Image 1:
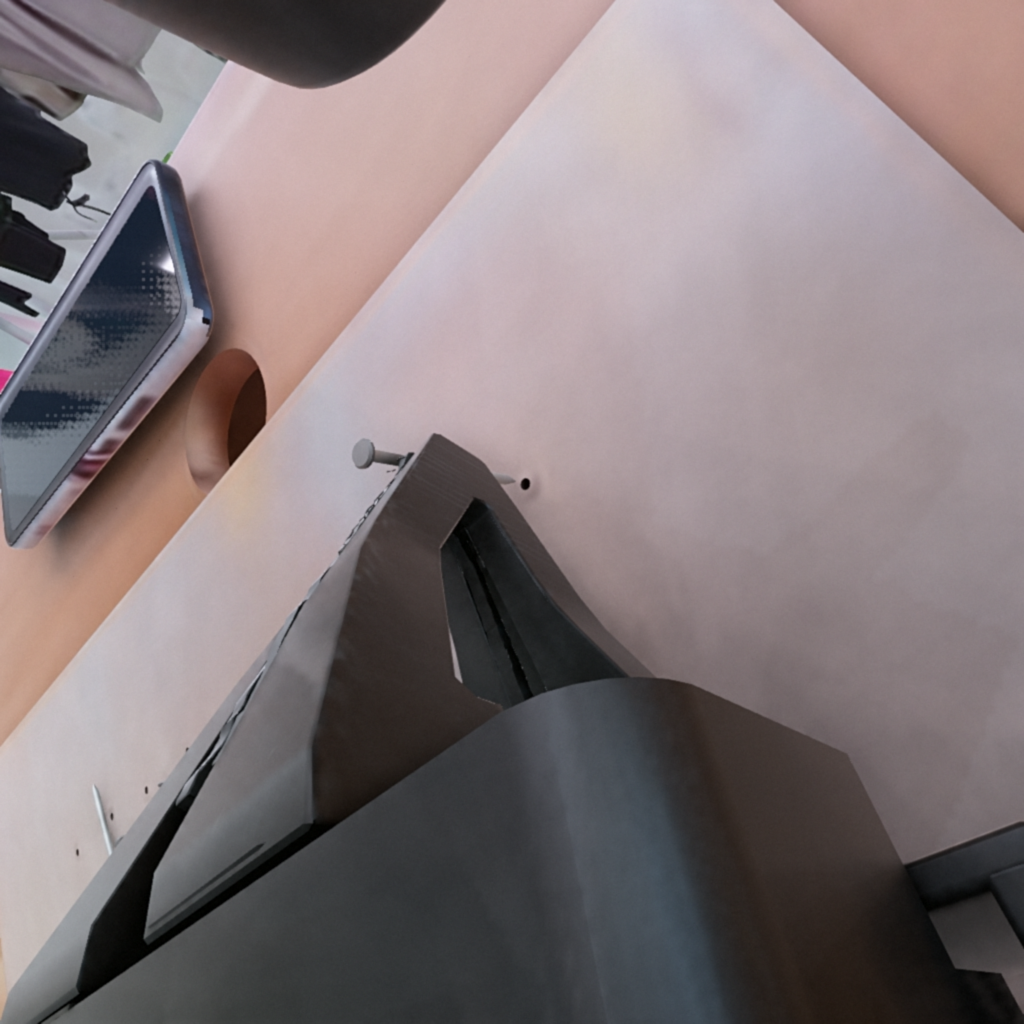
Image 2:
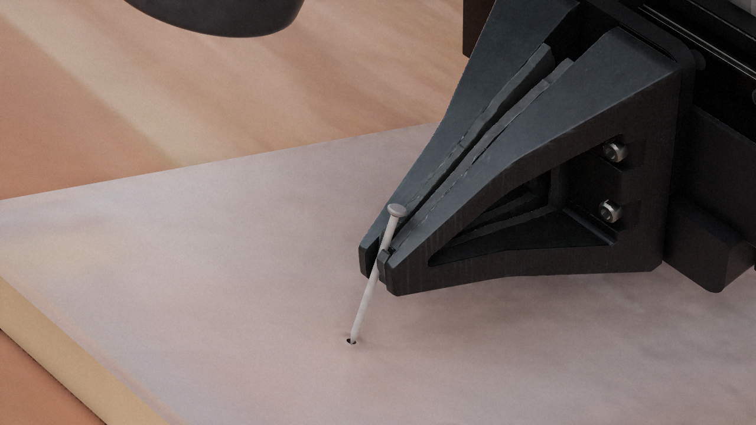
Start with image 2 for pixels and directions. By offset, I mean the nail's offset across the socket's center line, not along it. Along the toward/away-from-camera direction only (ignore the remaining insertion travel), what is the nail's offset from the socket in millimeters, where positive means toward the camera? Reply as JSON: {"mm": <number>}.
{"mm": 2.3}
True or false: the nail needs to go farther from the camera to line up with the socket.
True
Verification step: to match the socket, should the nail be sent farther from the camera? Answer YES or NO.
YES
